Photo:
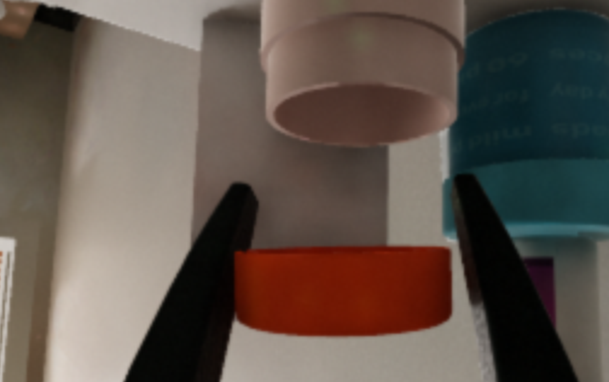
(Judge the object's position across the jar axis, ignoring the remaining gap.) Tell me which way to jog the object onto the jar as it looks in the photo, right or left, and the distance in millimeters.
Right, 4.4 millimeters
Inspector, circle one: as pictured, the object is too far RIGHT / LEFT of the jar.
Left
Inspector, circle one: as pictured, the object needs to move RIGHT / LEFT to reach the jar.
Right
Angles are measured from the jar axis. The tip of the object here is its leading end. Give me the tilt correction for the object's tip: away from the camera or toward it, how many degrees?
Away from the camera, 7°
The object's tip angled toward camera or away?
toward
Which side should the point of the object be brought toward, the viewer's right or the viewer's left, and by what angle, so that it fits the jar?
The viewer's right, 2°
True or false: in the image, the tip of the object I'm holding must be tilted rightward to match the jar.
True
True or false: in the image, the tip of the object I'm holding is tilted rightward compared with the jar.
False
